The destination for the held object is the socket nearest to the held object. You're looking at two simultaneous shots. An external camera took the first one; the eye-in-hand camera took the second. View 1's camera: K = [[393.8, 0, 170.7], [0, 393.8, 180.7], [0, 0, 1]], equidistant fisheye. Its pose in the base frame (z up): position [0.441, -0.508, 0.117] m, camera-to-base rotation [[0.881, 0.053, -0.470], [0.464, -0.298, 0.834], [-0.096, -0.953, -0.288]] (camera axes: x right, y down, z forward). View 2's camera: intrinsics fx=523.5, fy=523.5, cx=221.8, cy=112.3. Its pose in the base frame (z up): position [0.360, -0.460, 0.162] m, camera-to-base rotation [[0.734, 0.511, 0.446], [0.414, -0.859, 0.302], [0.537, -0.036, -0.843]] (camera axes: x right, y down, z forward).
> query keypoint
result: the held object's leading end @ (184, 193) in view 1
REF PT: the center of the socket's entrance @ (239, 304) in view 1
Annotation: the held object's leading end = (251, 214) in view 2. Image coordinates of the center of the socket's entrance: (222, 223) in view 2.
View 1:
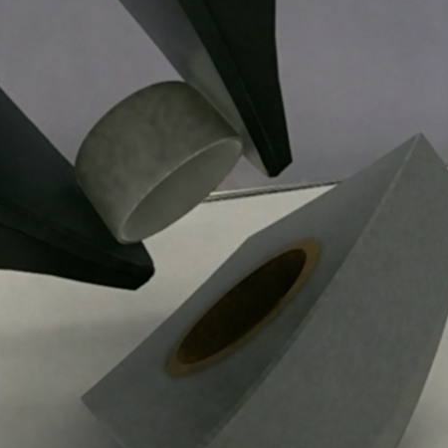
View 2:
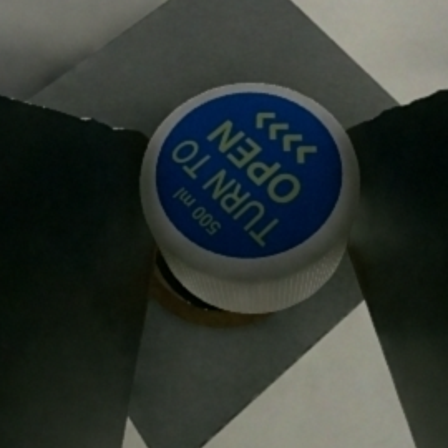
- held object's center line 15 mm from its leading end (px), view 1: (138, 137)
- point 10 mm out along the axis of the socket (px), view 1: (207, 267)
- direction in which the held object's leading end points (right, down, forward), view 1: [0.60, 0.74, -0.31]
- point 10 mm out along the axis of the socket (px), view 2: (218, 214)
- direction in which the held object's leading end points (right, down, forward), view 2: [0.08, 0.56, 0.82]
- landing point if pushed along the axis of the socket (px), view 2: (255, 236)
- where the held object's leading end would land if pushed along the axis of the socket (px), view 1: (266, 288)

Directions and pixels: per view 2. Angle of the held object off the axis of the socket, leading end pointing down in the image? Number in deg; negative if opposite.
13

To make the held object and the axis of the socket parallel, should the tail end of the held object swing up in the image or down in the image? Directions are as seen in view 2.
down

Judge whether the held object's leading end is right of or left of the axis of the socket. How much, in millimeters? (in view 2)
right, 6.6 mm

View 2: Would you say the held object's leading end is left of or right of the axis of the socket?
right

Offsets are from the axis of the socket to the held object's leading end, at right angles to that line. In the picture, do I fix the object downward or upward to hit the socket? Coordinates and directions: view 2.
Fix it upward in the picture.

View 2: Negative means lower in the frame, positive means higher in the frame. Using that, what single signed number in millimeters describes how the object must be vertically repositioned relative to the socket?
+2.7 mm

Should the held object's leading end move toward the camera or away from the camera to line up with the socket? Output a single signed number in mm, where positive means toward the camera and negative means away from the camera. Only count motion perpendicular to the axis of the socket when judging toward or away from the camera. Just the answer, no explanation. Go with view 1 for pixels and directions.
-3.9

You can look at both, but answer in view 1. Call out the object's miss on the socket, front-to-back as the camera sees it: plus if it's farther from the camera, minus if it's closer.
-3.9 mm
